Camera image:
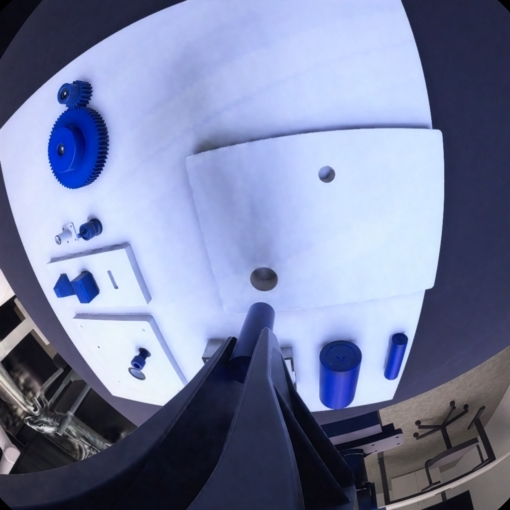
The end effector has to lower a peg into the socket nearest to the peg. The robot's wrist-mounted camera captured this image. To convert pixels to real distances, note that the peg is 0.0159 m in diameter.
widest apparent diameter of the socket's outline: 28 px
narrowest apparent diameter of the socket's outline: 24 px
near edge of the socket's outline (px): [265, 267]
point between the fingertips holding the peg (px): [250, 336]
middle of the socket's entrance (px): [263, 279]

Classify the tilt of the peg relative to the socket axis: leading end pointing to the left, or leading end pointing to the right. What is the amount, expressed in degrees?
3° right
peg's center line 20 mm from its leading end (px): [256, 332]
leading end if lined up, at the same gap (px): [261, 297]
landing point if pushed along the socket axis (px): [264, 295]
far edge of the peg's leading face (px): [259, 325]

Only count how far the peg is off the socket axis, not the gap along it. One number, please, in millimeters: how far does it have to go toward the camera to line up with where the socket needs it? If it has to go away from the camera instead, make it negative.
+11.6 mm
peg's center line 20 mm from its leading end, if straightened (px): [258, 338]

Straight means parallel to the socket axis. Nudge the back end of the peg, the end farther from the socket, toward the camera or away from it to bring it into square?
Away from it

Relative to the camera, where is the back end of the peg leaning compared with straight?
Toward the camera
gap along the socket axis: 19.6 mm
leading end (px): [261, 314]
